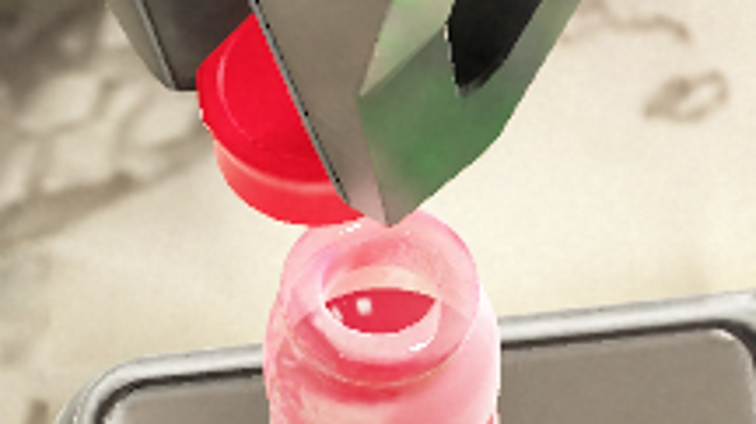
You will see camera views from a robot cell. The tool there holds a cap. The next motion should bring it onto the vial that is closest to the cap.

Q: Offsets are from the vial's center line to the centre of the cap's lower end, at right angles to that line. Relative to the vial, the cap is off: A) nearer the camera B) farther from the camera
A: B

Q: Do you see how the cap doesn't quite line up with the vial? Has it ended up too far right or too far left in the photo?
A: It's ended up too far left.
